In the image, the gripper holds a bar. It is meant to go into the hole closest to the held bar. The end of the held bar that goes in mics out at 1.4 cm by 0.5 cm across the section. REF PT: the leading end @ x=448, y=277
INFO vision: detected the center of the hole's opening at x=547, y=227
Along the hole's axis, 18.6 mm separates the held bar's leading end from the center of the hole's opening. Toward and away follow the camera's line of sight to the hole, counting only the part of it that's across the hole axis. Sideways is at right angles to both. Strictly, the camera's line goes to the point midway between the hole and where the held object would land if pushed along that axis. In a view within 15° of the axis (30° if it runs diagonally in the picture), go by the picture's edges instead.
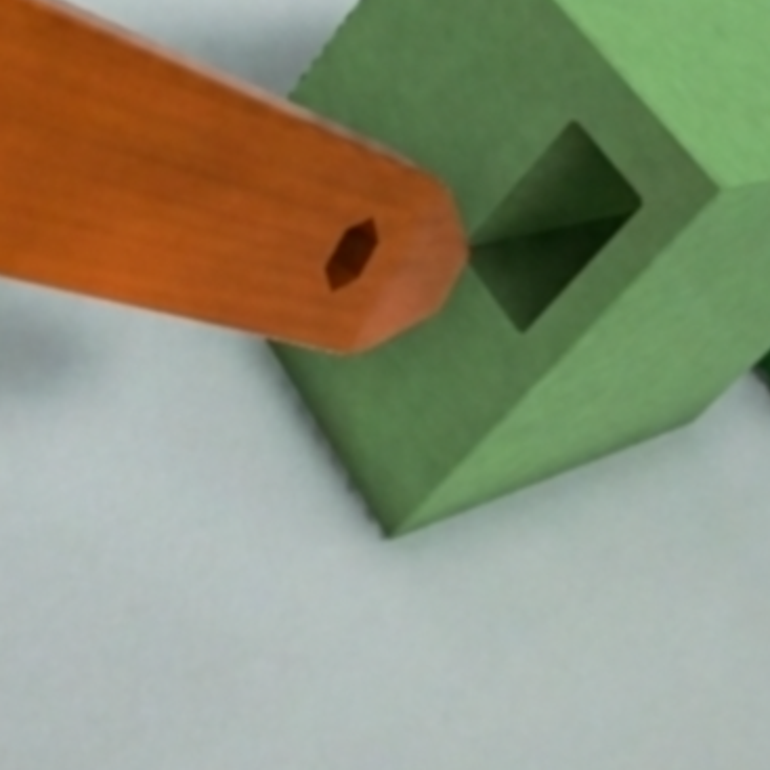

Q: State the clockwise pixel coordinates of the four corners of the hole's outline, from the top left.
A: x=574, y=116, x=646, y=202, x=521, y=336, x=458, y=250
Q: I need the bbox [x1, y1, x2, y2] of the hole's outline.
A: [458, 116, 646, 336]
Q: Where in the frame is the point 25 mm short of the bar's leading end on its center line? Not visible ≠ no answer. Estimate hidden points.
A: x=292, y=224
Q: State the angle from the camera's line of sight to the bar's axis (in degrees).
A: 25°
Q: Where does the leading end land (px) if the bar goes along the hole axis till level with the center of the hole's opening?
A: x=582, y=246
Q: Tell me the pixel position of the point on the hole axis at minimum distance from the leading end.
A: x=412, y=255
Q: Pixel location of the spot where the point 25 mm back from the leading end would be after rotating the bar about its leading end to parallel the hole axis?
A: x=219, y=329
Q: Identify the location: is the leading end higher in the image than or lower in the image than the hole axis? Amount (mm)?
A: lower, 2.1 mm
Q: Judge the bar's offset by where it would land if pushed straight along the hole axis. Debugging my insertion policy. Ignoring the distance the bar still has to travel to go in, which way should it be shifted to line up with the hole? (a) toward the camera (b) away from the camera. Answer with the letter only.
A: b
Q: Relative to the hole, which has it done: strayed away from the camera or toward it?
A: toward
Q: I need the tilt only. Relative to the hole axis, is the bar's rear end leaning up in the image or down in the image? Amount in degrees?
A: up, 13°
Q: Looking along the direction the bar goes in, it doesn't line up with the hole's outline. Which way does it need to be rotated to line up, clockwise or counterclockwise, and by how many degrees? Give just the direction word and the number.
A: clockwise 21
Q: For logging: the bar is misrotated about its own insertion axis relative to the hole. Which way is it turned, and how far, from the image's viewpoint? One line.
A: counterclockwise 21 degrees
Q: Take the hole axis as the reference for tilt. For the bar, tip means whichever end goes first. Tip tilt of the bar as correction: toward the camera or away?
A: As correction, the tip should be tilted 17° toward the camera.
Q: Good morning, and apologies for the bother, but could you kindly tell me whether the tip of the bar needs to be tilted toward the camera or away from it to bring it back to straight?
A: Toward
